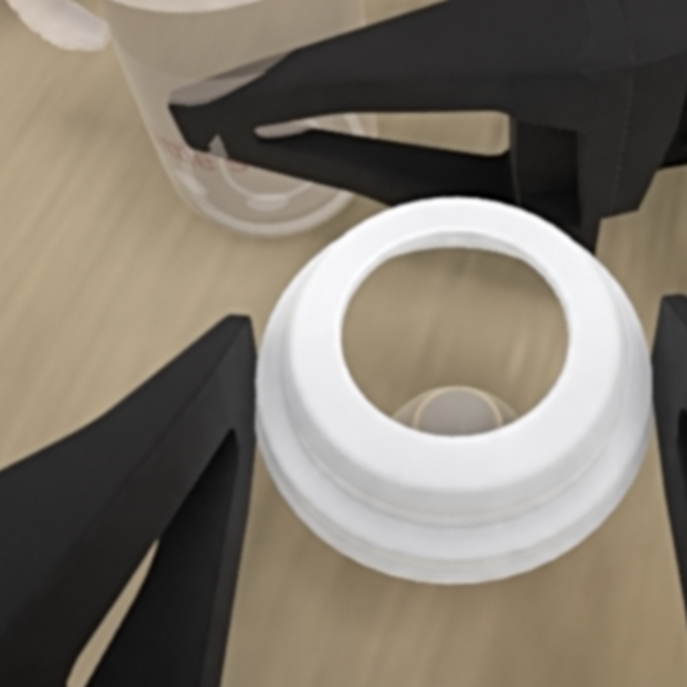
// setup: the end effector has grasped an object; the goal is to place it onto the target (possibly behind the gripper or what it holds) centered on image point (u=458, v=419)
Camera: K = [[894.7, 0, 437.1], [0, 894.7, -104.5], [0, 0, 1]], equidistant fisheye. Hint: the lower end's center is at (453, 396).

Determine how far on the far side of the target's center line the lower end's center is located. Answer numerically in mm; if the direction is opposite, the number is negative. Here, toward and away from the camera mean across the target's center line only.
+1.7

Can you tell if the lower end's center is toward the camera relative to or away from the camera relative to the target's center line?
Away

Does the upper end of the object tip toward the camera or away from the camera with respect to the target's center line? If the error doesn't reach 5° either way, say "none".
none
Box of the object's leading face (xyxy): [258, 230, 649, 584]
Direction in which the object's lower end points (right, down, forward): [0.00, 0.77, 0.64]
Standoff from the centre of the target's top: 5.6 mm
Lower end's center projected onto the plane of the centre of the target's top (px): (453, 407)
